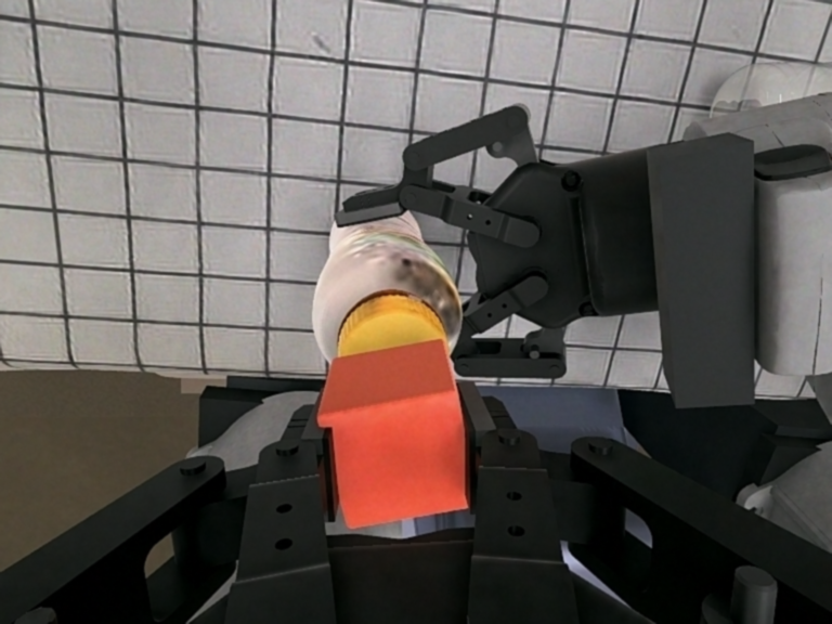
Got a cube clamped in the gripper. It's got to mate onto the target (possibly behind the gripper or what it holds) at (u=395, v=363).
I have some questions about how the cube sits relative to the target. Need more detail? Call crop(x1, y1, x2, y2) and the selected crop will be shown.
crop(250, 270, 500, 520)
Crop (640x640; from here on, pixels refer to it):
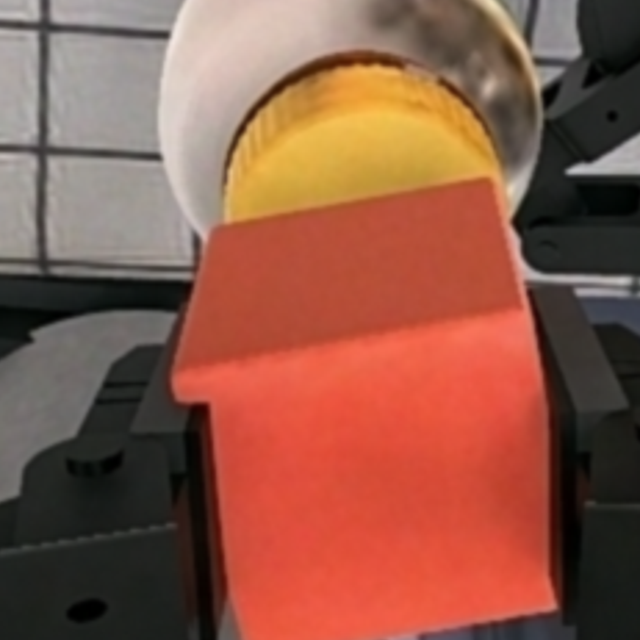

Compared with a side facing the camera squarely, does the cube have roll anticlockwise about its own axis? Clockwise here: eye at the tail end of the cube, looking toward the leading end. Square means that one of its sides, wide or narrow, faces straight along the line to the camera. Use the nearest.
yes

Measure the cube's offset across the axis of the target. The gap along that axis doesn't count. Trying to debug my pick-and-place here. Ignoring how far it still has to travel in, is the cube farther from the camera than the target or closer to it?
Farther

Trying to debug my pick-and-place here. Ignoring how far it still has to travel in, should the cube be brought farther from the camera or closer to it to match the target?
Closer

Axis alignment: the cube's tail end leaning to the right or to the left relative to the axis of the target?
left

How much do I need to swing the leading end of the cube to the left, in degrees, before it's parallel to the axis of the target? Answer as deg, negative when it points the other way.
3.2

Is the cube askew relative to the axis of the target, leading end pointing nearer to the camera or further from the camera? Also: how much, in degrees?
further, 1.3°

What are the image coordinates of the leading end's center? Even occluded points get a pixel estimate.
(378, 326)

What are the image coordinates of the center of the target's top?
(370, 238)

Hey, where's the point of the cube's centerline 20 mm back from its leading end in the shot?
(380, 414)

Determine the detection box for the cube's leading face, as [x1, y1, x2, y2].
[206, 170, 538, 470]

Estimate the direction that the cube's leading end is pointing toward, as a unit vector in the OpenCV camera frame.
[-0.05, -0.33, 0.94]

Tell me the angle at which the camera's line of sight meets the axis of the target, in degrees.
26.0°

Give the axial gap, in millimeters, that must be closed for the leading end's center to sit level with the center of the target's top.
14.2 mm

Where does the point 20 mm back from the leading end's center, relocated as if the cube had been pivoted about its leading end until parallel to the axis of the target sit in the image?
(391, 417)

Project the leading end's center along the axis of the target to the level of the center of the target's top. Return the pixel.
(370, 274)
